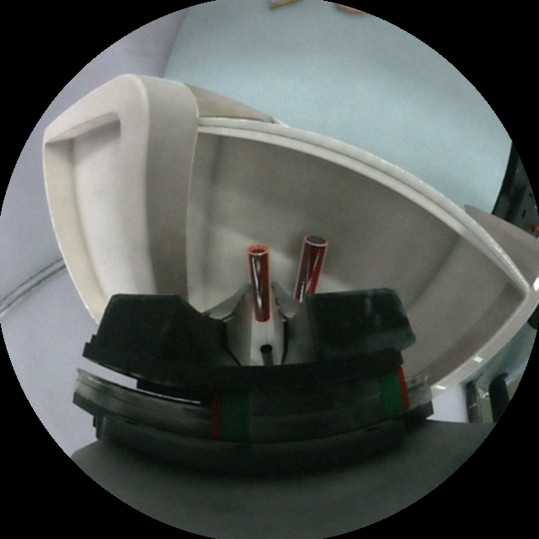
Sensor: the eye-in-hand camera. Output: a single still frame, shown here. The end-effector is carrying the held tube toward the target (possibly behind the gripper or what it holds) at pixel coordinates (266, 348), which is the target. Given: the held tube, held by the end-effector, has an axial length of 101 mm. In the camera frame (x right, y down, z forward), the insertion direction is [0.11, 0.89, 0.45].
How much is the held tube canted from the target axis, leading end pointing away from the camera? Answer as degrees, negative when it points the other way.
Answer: 8
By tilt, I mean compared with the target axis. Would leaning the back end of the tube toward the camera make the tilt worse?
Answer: Yes
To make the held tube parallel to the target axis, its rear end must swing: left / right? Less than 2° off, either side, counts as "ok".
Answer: left
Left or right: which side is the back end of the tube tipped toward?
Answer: Right
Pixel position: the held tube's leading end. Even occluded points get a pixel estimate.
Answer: [264, 340]
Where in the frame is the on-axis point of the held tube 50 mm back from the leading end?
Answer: [261, 305]
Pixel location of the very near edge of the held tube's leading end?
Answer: [265, 345]
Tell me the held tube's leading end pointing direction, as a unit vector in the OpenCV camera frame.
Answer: [0.02, 0.83, 0.56]
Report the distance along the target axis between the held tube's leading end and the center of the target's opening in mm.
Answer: 15.5 mm
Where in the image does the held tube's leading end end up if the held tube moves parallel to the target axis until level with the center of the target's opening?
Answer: [266, 350]
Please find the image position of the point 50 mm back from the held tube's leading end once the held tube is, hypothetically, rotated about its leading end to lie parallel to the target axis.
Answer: [257, 300]
